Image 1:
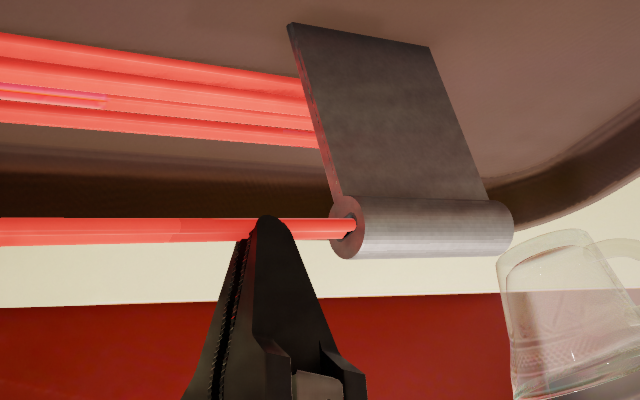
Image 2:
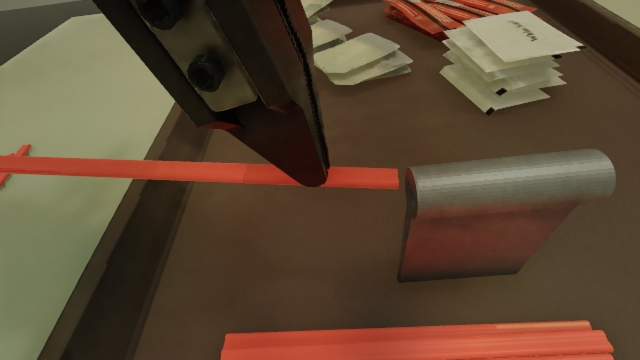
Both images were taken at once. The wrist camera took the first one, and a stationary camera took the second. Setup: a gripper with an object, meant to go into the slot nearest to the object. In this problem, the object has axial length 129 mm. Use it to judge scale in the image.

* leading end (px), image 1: (346, 228)
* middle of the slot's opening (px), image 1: (345, 227)
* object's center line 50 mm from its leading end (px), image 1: (136, 230)
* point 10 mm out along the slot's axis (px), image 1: (307, 227)
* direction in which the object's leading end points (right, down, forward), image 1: [0.74, 0.02, 0.67]
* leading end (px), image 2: (397, 178)
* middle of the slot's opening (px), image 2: (410, 193)
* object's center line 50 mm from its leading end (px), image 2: (222, 172)
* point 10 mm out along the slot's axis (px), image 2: (373, 196)
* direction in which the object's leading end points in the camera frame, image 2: [0.99, 0.04, -0.10]
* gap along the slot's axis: 3.0 mm
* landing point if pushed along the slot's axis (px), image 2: (408, 177)
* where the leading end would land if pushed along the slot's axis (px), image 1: (357, 228)
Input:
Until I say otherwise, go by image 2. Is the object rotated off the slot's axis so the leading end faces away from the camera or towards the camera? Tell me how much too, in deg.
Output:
towards, 1 degree
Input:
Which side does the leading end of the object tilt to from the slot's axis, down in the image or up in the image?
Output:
down
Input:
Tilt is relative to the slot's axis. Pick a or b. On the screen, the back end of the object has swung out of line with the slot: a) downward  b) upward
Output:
b
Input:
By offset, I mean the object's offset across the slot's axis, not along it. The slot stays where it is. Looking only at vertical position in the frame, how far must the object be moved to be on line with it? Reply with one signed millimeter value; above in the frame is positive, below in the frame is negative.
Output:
-4.3 mm
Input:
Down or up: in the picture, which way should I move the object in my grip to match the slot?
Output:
down
